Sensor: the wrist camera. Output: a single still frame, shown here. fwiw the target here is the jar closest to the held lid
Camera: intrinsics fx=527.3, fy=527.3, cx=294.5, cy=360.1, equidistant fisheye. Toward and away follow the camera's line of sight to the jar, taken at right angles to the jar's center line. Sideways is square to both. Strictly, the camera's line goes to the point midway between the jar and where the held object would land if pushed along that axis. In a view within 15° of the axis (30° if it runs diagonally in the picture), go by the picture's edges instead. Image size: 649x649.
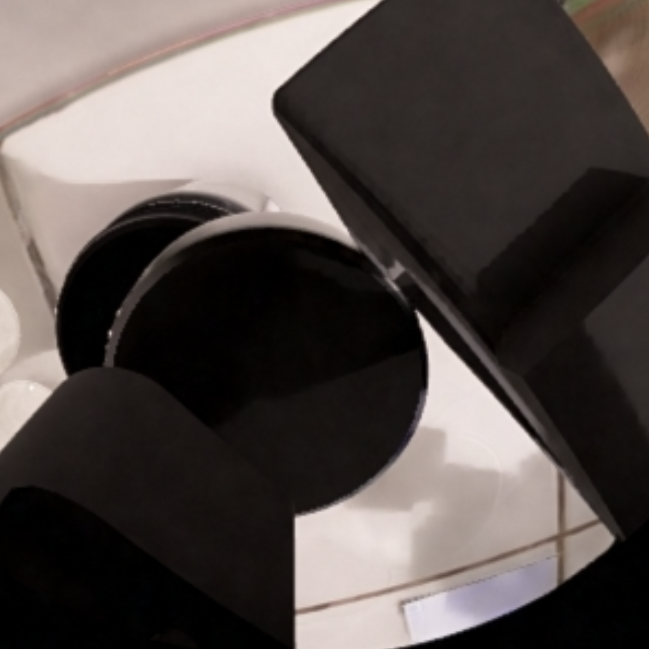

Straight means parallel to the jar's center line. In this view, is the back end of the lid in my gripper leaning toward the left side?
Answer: No
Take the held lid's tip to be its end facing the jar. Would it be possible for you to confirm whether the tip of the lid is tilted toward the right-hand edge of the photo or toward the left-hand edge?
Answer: It is tilted toward the left-hand edge.
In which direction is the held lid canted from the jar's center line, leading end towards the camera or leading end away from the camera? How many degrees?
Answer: towards, 1 degree
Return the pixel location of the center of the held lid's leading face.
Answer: (266, 359)
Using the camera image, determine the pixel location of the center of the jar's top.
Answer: (167, 343)
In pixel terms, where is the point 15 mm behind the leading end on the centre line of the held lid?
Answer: (267, 392)
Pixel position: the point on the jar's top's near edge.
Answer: (205, 222)
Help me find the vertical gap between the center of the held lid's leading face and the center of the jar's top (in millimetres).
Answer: 4.4 mm
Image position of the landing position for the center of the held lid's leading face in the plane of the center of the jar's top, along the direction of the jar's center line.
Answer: (266, 352)
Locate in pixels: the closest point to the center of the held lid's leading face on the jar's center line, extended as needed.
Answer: (163, 350)
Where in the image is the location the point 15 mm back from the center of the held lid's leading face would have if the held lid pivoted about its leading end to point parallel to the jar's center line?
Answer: (263, 389)
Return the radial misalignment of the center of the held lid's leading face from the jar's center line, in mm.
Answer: 22.9 mm
